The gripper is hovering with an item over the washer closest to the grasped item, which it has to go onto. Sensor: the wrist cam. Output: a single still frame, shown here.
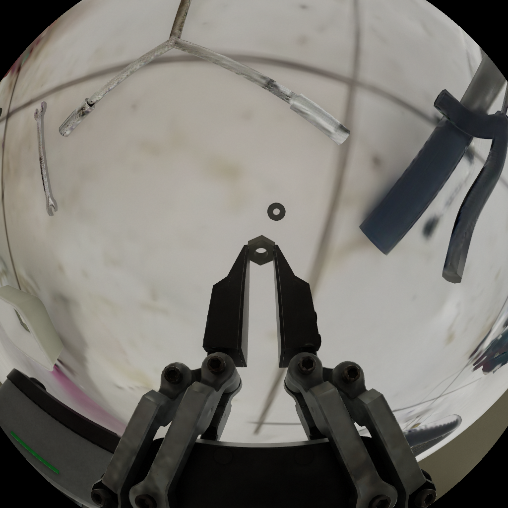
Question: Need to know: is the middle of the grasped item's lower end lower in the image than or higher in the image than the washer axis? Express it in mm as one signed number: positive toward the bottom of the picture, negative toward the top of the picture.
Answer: 12.5
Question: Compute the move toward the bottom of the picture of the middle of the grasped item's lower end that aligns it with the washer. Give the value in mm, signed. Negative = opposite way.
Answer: -12.5
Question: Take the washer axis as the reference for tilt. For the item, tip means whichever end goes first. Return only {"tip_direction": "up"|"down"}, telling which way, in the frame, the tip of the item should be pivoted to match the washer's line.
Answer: {"tip_direction": "down"}
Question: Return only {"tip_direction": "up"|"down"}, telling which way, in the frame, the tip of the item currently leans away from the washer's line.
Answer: {"tip_direction": "up"}
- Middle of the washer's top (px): (276, 212)
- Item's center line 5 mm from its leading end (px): (261, 252)
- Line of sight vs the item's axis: 33 degrees
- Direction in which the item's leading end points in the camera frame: [0.02, -0.57, 0.82]
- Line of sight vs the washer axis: 10 degrees
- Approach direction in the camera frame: [0.02, -0.35, 0.94]
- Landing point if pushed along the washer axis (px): (260, 229)
